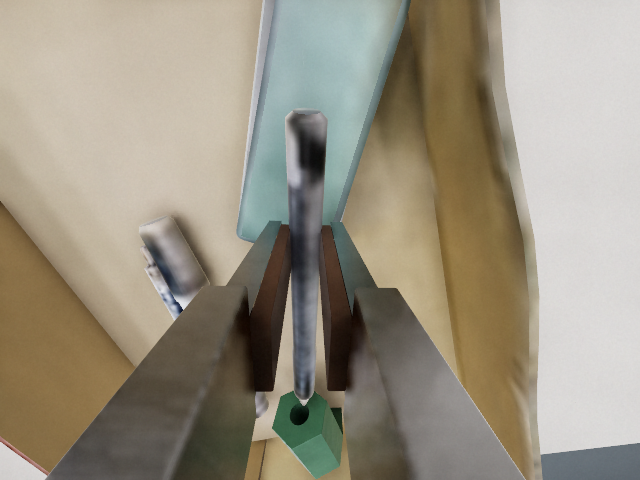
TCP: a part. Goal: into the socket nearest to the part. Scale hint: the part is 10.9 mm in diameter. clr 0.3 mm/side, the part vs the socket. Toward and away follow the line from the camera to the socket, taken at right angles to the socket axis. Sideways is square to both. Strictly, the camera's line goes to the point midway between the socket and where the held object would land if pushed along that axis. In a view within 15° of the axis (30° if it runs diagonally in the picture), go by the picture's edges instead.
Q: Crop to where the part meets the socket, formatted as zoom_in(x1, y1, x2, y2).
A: zoom_in(250, 360, 350, 460)
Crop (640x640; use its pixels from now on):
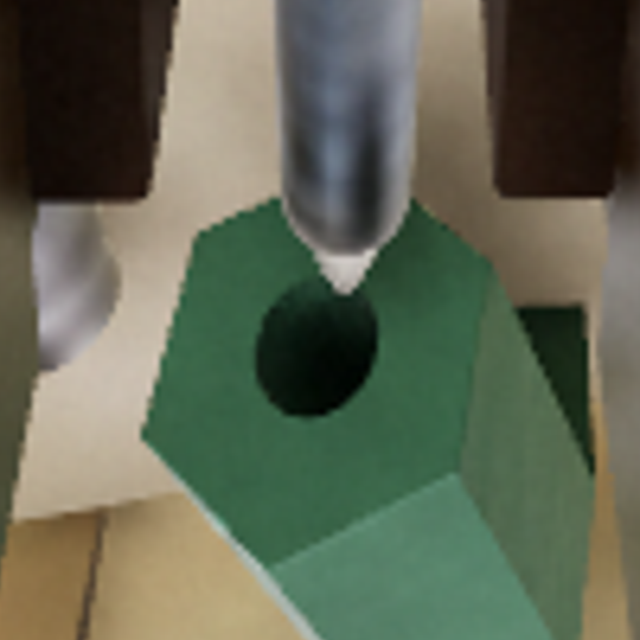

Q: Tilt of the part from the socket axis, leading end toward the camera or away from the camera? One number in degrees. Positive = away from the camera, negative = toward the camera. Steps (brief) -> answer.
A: Leading end at [345, 288]
30 mm back along its center line: [346, 134]
If it were straight, that would be at [247, 122]
The difference has a component of 63.6 px toward the camera
At about 11.1 px/mm, that's 63.6 / 11.1 = 5.7 mm
Its rear end leans asin(5.7 / 30) = 11° that way, so its leading end points away from the camera
So: +11

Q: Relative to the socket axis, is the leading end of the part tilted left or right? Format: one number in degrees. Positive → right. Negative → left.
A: -11

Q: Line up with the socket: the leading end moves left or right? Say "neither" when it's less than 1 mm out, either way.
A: Left

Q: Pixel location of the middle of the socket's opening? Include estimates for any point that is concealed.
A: [316, 344]

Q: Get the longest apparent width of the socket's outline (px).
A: 147 px

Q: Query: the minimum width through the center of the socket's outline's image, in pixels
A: 118 px

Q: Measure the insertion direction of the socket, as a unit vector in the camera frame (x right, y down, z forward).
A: [0.23, 0.79, 0.56]

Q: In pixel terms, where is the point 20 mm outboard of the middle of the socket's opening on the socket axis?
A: [250, 241]

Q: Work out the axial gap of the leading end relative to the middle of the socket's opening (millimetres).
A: 0.9 mm

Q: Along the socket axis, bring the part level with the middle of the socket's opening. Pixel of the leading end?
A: [347, 292]

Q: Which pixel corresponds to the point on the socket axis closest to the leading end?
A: [313, 340]

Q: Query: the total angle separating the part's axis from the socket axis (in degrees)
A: 16 degrees
